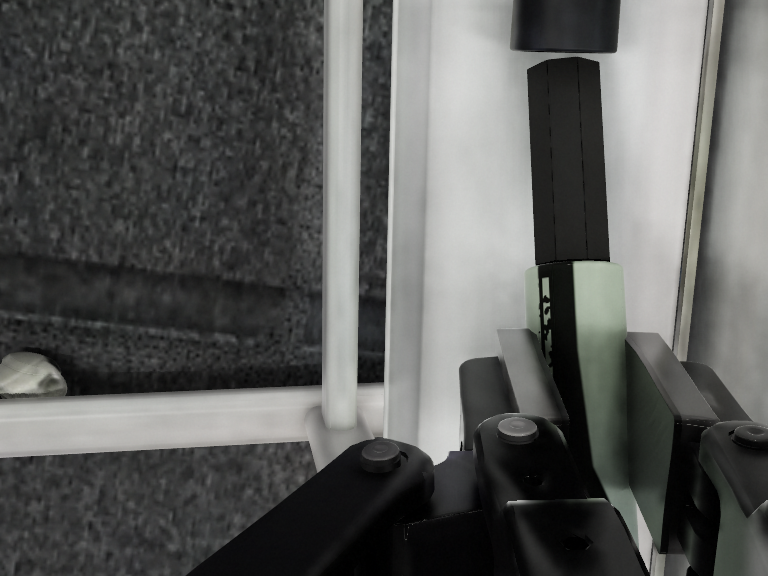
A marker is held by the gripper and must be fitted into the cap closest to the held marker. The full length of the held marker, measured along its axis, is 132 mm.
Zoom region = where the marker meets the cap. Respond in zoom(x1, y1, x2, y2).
zoom(450, 10, 760, 320)
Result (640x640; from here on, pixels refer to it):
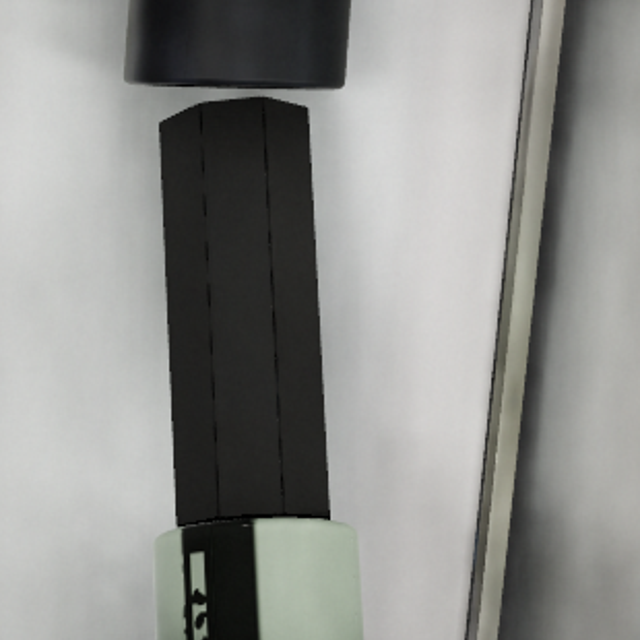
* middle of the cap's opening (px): (232, 86)
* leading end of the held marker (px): (234, 125)
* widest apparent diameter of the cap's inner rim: 179 px
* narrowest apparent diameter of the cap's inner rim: 3 px
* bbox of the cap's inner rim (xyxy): [144, 84, 322, 89]
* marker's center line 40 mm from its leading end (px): (255, 571)
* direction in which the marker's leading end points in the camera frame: [-0.02, -0.99, 0.13]
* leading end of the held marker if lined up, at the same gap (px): (229, 125)
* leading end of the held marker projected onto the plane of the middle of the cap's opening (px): (236, 87)

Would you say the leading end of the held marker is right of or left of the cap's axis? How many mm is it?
0 mm

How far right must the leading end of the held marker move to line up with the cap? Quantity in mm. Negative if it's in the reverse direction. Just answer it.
0

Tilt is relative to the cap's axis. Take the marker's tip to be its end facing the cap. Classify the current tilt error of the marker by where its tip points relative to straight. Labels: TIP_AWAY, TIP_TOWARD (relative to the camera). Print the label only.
TIP_AWAY

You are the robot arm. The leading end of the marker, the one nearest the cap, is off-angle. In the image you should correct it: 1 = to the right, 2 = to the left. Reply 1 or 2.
1

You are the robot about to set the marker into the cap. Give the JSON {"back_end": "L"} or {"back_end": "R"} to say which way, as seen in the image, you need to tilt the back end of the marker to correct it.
{"back_end": "L"}
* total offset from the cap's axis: 3 mm
